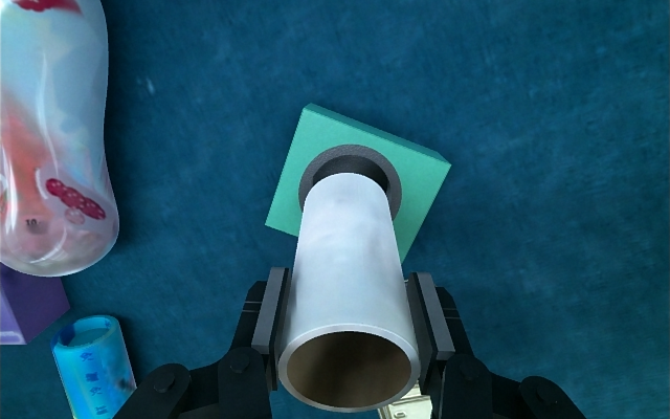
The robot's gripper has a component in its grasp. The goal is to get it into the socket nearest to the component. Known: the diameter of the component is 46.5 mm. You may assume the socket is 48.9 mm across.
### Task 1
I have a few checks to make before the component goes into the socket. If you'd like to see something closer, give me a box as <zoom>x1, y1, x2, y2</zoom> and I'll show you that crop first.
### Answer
<zoom>170, 0, 560, 390</zoom>
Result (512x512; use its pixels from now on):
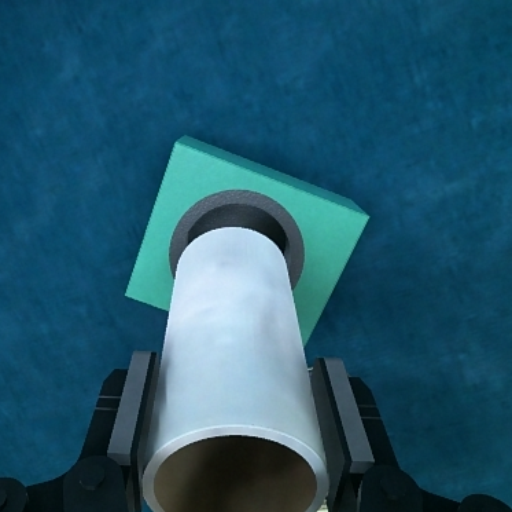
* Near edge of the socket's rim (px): (238, 203)
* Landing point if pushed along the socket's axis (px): (232, 264)

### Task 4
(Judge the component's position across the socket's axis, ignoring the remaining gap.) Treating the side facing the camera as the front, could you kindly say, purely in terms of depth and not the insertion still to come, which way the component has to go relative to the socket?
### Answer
Toward the front

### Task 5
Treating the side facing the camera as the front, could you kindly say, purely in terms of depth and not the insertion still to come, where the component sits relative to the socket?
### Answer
Behind it
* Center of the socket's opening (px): (236, 257)

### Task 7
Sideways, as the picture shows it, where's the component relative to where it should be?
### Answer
Too far left

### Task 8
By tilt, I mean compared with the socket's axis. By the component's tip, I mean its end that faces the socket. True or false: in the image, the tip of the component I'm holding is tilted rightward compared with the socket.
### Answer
False
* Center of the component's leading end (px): (231, 277)

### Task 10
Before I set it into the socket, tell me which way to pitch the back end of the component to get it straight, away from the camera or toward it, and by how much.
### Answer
Toward the camera by 12°

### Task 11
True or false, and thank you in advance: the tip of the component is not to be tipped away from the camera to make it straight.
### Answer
False
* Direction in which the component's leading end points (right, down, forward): [0.02, -0.53, 0.85]
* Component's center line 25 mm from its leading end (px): (232, 313)
